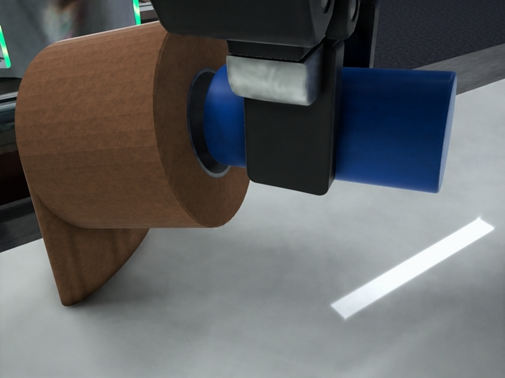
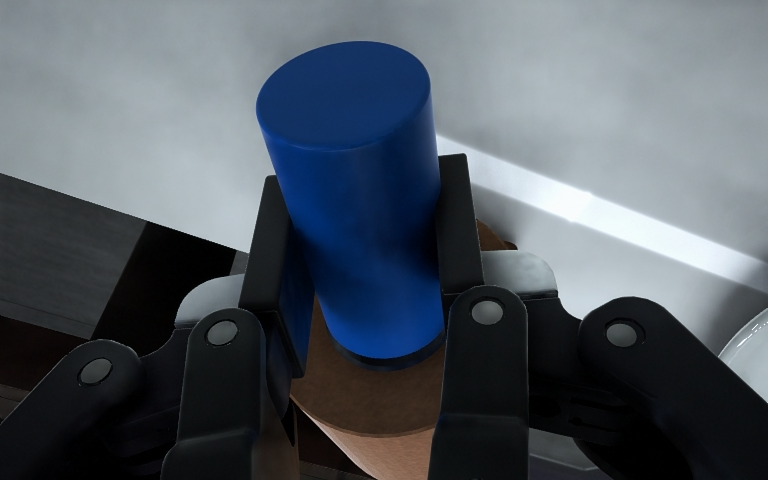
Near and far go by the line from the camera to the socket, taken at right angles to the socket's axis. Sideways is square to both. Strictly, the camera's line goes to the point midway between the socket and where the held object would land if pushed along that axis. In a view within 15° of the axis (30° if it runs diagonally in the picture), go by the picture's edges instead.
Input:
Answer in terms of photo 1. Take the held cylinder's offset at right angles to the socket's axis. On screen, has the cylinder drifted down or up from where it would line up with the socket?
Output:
Up
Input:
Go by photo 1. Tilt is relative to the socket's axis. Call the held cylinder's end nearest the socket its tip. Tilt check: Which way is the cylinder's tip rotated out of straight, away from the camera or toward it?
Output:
The tip is rotated 3° away from the camera.
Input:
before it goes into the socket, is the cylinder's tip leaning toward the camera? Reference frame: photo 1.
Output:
no
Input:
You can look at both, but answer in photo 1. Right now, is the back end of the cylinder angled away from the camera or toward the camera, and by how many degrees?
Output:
Toward the camera, 3 degrees
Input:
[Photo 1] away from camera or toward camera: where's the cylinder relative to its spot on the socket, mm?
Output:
toward camera, 1.5 mm
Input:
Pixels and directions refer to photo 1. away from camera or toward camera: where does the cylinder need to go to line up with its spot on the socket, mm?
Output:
away from camera, 1.5 mm
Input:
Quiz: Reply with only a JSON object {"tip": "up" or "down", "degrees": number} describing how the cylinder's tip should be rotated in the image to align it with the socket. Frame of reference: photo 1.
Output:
{"tip": "down", "degrees": 10}
